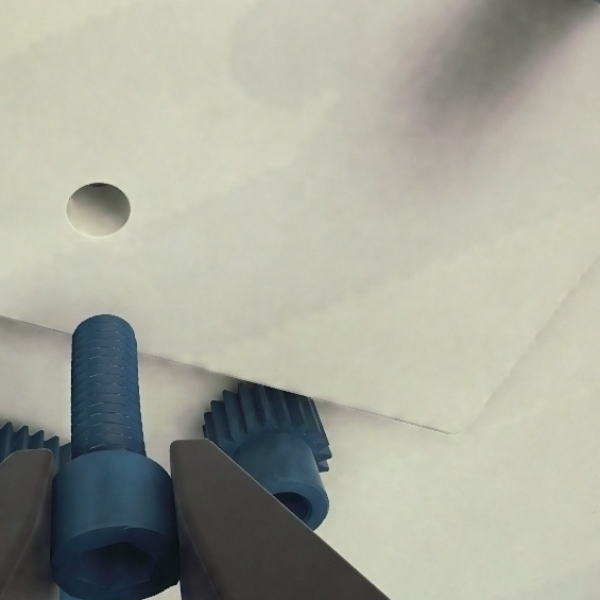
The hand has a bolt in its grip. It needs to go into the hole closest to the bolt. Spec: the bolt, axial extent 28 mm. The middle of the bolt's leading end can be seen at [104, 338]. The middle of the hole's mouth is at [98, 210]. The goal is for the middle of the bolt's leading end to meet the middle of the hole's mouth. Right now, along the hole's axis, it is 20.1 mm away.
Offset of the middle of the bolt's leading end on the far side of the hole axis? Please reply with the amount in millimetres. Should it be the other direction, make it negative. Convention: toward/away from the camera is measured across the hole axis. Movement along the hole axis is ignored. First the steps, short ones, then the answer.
Leading end at [104, 338], hole at [98, 210]
Gap along the axis ≈ 20.1 mm
Pushed straight in, it lands at [100, 243]
Its miss has a component of 32.5 px to the far side
Scale that way ≈ 5.87 px/mm
Offset = 32.5 / 5.87 = 5.5 mm
Answer: 5.5
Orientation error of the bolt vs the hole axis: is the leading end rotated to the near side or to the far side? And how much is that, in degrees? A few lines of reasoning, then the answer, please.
If it were straight, the bolt would be seen about 42° from end-on
It's seen about 46° from end-on
Its back end leans 46 - 42 = 4° to the far side, so its leading end points to the near side
Answer: Near side, 4 degrees
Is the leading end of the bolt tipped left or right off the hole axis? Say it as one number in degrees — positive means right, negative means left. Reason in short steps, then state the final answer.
Leading end at [104, 338]
20 mm back along its center line: [111, 488]
If it were straight, that would be at [109, 478]
The difference has a component of 1.5 px right
At about 10.16 px/mm, that's 1.5 / 10.16 = 0.1 mm
Its back end leans asin(0.1 / 20) = 0° that way
Answer: 0
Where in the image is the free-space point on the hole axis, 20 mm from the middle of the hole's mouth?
[102, 301]
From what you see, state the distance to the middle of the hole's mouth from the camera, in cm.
10.9 cm
